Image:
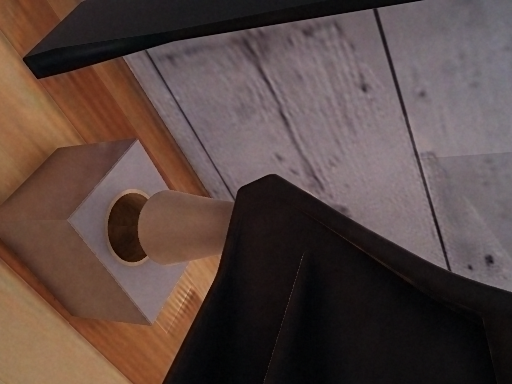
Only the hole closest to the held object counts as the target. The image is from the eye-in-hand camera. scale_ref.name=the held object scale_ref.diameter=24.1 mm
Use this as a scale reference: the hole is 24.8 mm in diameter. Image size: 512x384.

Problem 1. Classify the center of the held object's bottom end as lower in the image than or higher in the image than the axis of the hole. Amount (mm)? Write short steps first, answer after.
Leading end at x=167, y=227, hole at x=134, y=227
Gap along the axis ≈ 23.2 mm
Pushed straight in, it lands at x=116, y=227
Its miss has a component of 0.4 px toward the bottom of the picture
Scale that way ≈ 2.86 px/mm
Offset = 0.4 / 2.86 = 0.1 mm
Answer: 0.1 mm lower
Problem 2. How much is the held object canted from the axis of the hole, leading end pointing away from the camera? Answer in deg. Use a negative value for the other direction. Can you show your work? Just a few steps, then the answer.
If it were straight, the held object would be seen about 49° from end-on
It's seen about 39° from end-on
Its back end leans 49 - 39 = 10° nearer to the camera, so its leading end points further from the camera
Answer: 10
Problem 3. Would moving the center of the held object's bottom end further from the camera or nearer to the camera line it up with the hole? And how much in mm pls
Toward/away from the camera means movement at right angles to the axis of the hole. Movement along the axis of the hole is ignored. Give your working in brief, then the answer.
Leading end at x=167, y=227, hole at x=134, y=227
Gap along the axis ≈ 23.2 mm
Pushed straight in, it lands at x=116, y=227
Its miss has a component of 17.6 px nearer to the camera
Scale that way ≈ 2.09 px/mm
Offset = 17.6 / 2.09 = 8.4 mm
Answer: 8.4 mm further
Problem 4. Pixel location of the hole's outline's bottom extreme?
x=133, y=262
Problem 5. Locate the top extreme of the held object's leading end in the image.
x=168, y=190
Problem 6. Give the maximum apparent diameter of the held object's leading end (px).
75
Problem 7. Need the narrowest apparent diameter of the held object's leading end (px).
59
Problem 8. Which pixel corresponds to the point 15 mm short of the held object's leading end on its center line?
x=199, y=227
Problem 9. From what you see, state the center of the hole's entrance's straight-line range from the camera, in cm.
19.4 cm
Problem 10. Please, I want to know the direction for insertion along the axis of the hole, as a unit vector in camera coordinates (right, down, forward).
[-0.85, 0.04, 0.52]
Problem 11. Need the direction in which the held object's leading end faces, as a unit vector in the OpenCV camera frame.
[-0.75, 0.05, 0.66]
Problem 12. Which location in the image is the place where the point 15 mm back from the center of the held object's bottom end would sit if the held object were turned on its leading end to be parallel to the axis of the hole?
x=205, y=227
